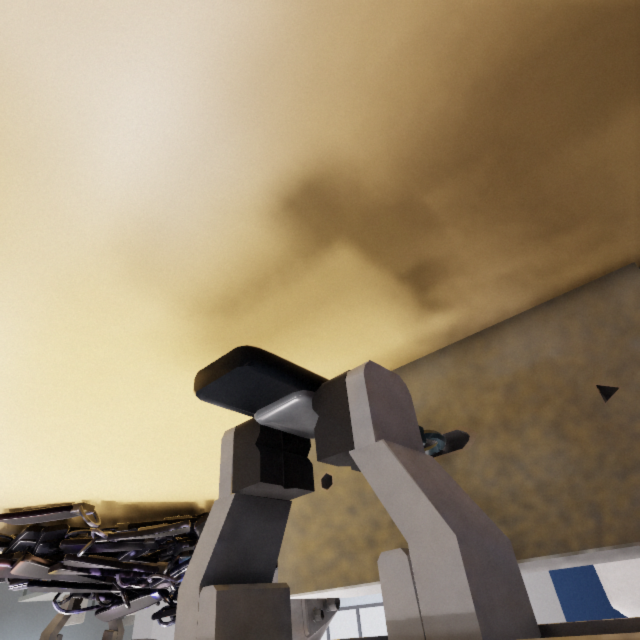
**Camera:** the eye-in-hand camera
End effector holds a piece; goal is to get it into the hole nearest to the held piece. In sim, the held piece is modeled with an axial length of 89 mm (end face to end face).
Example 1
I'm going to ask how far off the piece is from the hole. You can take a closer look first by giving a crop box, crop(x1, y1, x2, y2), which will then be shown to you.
crop(400, 370, 530, 500)
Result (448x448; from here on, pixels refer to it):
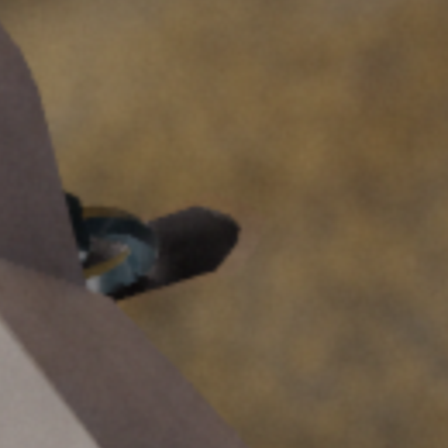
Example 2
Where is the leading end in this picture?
[103, 284]
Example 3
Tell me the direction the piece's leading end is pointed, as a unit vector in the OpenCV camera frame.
[0.65, 0.39, 0.65]
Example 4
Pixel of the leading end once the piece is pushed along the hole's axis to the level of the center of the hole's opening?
[157, 307]
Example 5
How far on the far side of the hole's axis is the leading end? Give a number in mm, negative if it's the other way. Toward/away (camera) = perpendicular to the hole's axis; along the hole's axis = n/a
-3.3
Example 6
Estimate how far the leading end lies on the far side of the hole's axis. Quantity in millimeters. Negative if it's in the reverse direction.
-3.3
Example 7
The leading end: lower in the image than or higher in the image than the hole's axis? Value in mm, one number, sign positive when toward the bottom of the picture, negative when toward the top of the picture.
+4.1
